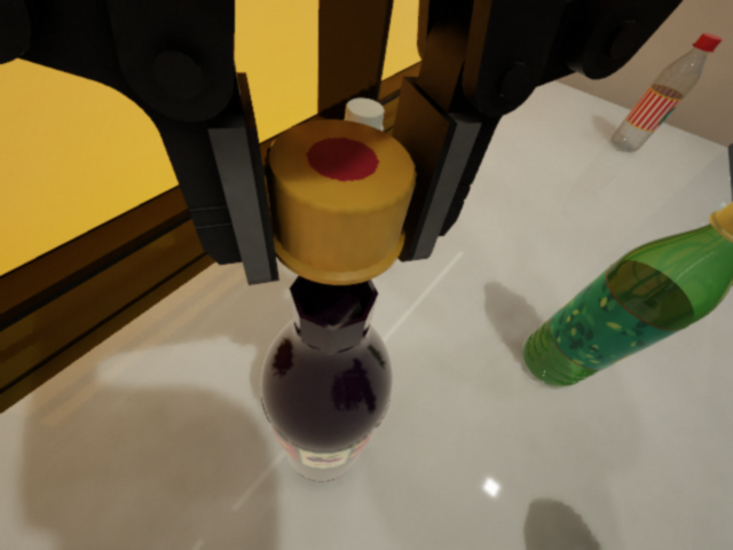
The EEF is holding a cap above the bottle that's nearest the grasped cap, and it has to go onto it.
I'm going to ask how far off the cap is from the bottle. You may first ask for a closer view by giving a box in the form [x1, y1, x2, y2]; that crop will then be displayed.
[230, 150, 500, 420]
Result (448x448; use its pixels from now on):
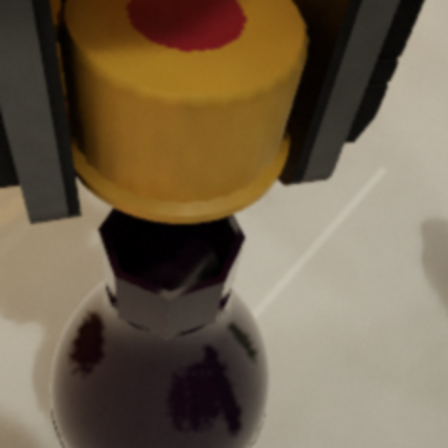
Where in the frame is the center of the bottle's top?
(172, 232)
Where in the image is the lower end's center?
(177, 131)
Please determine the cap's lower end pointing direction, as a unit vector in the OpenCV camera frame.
[-0.13, 0.59, 0.80]
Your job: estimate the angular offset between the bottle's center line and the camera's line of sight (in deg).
34°
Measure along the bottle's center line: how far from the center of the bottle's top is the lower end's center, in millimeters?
23.3 mm
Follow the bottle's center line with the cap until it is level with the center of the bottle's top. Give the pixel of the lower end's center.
(170, 221)
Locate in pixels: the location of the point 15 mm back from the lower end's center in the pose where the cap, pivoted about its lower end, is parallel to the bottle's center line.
(184, 47)
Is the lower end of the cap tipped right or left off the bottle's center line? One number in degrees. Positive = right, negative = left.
0
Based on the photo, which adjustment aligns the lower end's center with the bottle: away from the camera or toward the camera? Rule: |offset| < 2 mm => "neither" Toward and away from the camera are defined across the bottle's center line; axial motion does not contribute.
toward
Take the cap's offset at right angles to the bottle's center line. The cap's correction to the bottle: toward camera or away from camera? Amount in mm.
Toward camera, 2.4 mm.
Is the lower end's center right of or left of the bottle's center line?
left
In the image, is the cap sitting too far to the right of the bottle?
No
